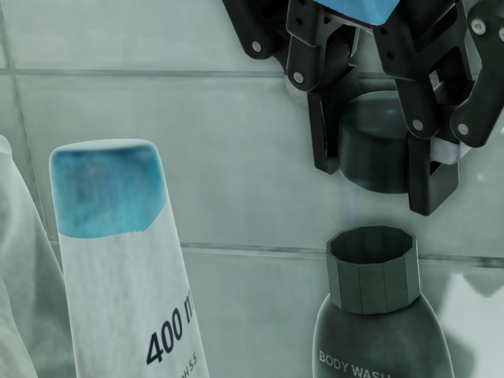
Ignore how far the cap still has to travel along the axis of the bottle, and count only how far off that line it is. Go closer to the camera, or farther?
Closer.
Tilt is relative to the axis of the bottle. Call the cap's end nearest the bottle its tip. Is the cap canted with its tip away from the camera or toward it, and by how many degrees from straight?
Tip away from the camera, 9°
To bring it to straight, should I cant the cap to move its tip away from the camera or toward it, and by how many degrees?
Tip toward the camera, 9°
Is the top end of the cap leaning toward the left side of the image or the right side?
Right side
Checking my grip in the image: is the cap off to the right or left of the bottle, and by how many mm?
Right, 9 mm
